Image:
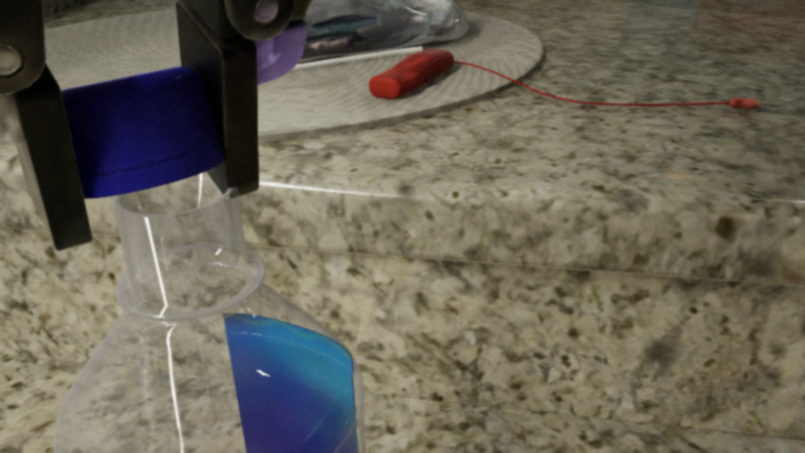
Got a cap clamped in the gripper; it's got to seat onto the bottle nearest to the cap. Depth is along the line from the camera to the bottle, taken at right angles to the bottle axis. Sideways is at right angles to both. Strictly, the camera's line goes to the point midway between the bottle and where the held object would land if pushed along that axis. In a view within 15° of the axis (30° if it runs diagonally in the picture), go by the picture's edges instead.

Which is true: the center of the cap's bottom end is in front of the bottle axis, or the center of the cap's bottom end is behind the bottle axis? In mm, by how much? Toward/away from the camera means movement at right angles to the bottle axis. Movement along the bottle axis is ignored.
in front, 2 mm

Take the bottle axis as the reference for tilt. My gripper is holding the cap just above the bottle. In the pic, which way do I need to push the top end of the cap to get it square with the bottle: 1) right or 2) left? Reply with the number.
1

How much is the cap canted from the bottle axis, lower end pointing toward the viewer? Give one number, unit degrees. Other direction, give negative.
+13
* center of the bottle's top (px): (175, 191)
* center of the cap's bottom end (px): (152, 176)
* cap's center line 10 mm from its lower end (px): (137, 128)
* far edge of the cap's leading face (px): (152, 167)
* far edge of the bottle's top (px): (171, 170)
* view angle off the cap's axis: 82 degrees
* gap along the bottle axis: 5 mm
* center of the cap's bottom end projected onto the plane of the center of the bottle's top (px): (156, 197)
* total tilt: 14 degrees
